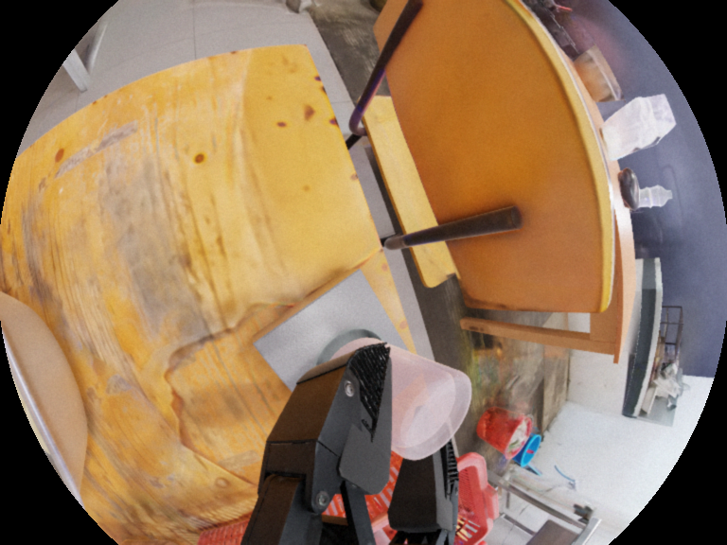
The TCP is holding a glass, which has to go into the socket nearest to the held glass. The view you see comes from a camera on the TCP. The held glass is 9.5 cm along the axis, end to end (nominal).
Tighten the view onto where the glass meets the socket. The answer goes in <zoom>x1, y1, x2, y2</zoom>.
<zoom>270, 270, 510, 510</zoom>
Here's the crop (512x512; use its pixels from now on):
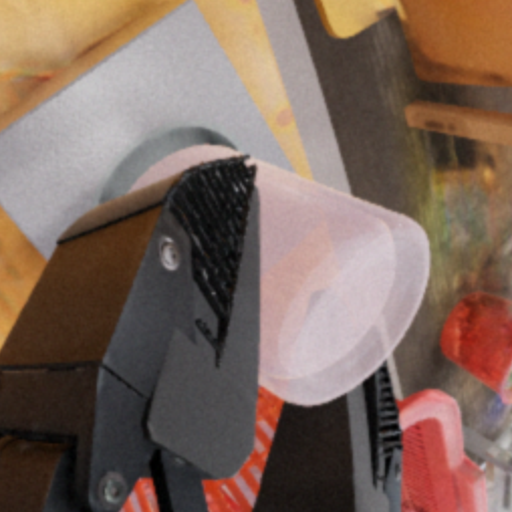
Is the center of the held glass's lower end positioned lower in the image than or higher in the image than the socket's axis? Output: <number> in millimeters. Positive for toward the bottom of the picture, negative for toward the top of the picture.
0.4
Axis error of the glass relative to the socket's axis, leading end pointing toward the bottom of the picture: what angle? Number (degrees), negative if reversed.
2.8
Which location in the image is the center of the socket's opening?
[175, 200]
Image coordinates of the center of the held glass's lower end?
[189, 221]
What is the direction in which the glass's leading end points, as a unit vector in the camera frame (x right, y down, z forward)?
[-0.47, 0.07, 0.88]
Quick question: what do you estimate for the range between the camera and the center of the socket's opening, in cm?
22.9 cm
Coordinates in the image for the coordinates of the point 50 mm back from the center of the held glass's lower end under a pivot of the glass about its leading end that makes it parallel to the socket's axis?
[256, 275]
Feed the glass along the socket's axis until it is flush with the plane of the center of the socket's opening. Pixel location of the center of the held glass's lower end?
[165, 202]
